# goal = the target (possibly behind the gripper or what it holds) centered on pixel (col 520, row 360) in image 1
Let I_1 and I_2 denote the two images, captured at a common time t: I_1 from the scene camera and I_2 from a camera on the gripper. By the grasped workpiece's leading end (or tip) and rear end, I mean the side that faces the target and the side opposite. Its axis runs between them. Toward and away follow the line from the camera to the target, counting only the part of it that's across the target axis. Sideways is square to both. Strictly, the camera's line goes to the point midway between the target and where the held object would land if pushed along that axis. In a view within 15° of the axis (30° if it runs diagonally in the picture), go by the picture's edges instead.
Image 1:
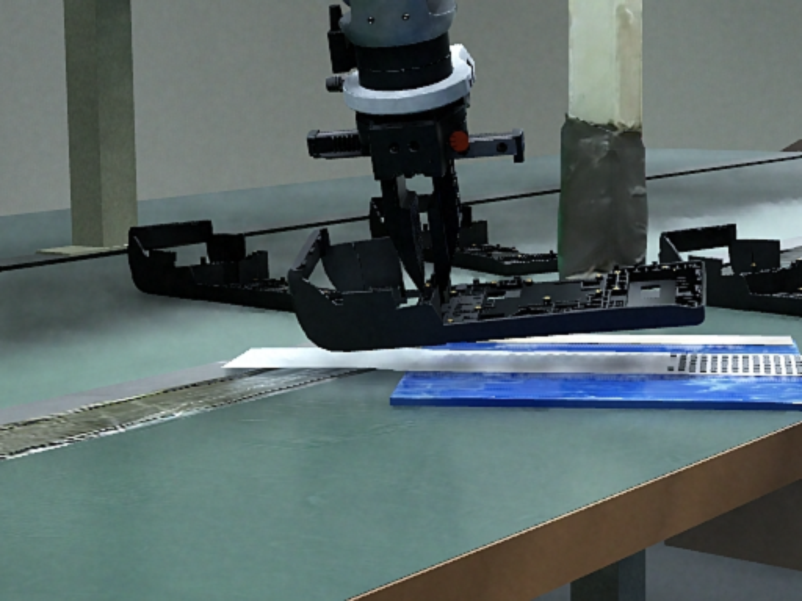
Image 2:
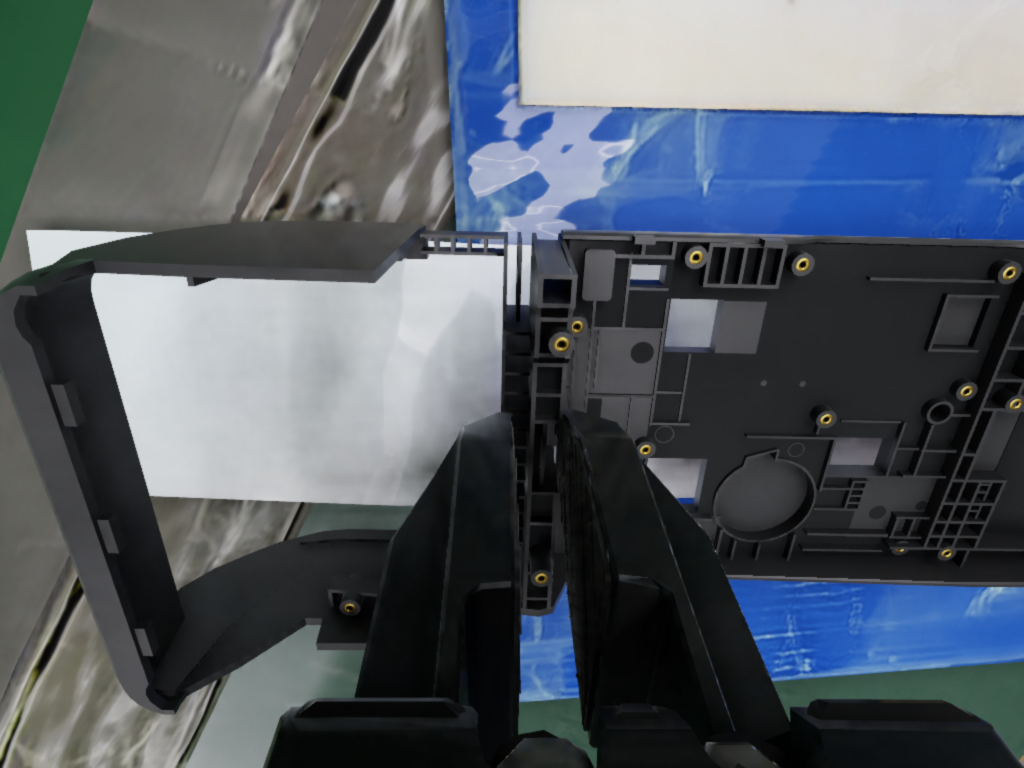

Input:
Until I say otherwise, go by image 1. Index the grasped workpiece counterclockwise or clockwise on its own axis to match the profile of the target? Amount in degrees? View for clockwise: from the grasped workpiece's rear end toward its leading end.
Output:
0°
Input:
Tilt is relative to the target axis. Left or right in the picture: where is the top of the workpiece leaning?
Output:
Left
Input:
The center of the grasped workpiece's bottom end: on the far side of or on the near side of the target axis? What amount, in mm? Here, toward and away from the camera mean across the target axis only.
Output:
near side, 1 mm
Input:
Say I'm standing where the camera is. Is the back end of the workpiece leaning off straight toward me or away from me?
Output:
Toward
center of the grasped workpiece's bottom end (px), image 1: (520,314)
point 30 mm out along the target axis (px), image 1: (520,305)
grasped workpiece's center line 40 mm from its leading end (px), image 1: (511,244)
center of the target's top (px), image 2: (693,379)
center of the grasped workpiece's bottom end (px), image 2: (738,407)
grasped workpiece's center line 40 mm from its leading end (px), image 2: (832,524)
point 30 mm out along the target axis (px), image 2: (750,409)
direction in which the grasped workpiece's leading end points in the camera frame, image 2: [0.00, -0.42, 0.91]
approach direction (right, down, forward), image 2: [-0.09, -0.22, 0.97]
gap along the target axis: 25 mm
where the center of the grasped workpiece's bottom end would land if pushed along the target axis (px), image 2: (692,382)
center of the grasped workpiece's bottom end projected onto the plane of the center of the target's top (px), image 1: (520,361)
